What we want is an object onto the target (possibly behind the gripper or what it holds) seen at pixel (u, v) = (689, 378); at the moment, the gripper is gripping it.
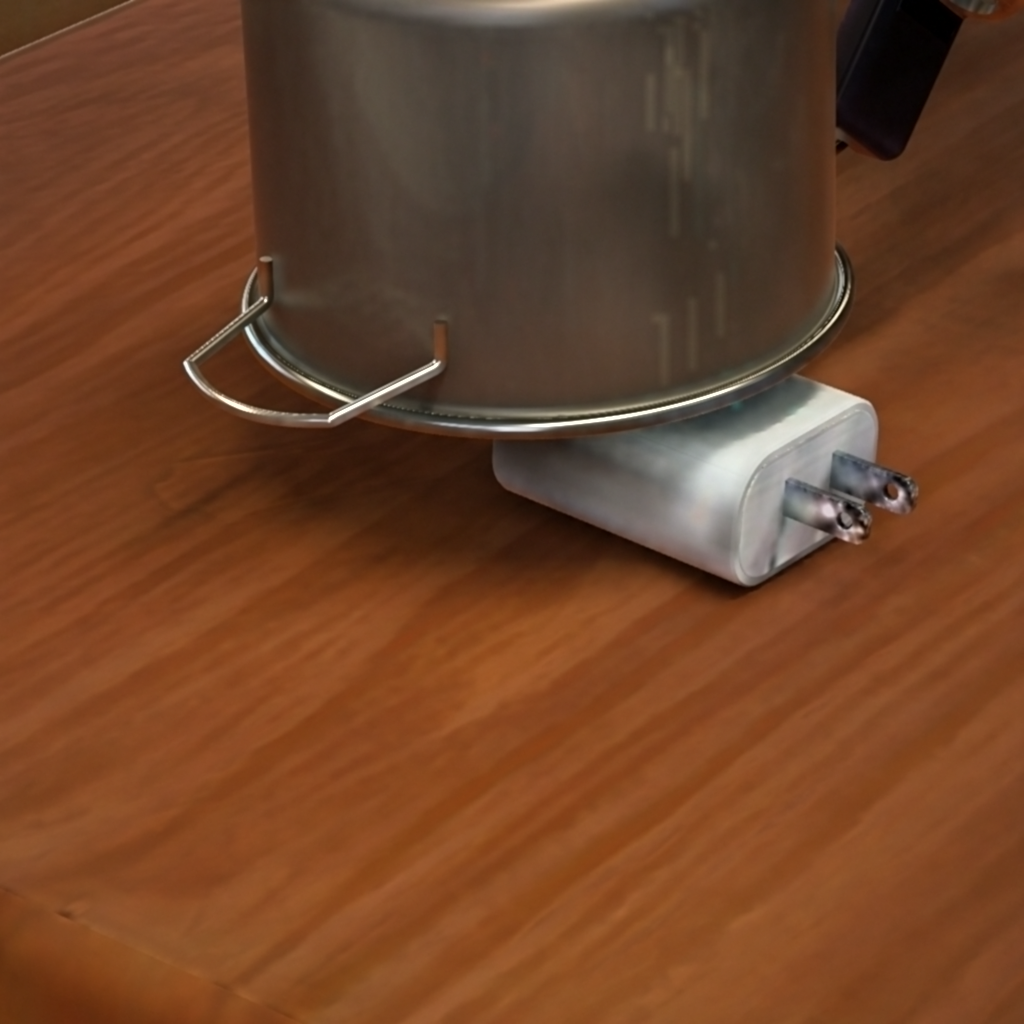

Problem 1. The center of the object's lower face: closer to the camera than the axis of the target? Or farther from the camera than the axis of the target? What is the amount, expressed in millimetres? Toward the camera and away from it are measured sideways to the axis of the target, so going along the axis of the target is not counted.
12.7 mm farther

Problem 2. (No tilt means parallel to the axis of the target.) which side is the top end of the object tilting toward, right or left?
left

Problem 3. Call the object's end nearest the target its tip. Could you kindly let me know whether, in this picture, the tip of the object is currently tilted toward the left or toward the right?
The tip is tilted toward the right.

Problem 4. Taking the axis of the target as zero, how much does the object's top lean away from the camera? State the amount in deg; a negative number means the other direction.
-1
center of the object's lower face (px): x=547, y=300
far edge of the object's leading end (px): x=560, y=173
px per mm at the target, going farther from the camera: 2.8
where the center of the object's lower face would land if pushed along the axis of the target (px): x=545, y=334
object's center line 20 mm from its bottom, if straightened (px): x=554, y=183
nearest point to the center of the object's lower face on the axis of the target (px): x=691, y=343
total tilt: 5 deg
